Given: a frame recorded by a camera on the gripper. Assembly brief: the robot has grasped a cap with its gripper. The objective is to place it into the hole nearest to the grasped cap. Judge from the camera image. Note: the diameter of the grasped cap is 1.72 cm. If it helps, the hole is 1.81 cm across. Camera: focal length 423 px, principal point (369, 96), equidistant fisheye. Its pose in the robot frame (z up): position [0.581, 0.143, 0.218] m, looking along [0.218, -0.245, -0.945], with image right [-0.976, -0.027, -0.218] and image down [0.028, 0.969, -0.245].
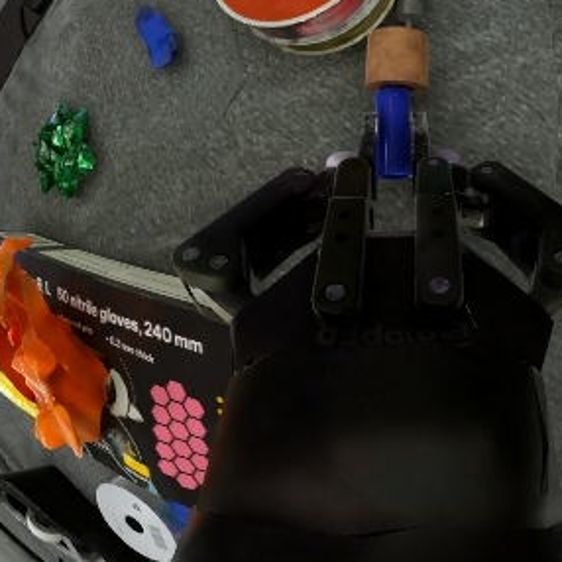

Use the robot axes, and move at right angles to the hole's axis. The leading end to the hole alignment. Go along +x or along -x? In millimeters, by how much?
-x, 2 mm
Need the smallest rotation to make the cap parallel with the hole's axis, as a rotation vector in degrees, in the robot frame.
[-5, 0, -5]
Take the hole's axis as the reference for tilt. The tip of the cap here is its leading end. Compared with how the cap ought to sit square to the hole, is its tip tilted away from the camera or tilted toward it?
Away from the camera
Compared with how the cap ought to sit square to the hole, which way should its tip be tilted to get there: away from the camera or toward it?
Toward it
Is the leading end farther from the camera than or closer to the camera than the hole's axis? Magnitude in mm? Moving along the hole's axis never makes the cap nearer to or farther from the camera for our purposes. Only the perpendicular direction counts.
Can't tell exactly from this view: probably between 3 mm closer and 12 mm farther. A closer look or another angle would help.
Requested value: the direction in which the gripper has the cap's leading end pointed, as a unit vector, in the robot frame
[0.06, -0.99, -0.08]
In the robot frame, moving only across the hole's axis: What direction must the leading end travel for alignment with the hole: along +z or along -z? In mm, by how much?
Hard to tell from this view: probably between 1 mm -z and 12 mm +z. A closer look or another angle would help.
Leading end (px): (392, 93)
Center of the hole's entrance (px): (396, 89)
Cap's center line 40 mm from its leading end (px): (395, 176)
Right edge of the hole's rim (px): (415, 89)
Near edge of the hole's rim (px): (397, 83)
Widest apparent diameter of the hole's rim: 38 px
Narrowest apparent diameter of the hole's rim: 10 px
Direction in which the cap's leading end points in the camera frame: [-0.02, -0.94, 0.33]
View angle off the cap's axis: 70°
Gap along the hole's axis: 1 mm
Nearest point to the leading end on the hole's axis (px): (396, 92)
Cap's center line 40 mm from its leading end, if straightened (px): (389, 176)
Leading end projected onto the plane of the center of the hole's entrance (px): (392, 90)
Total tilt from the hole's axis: 6°
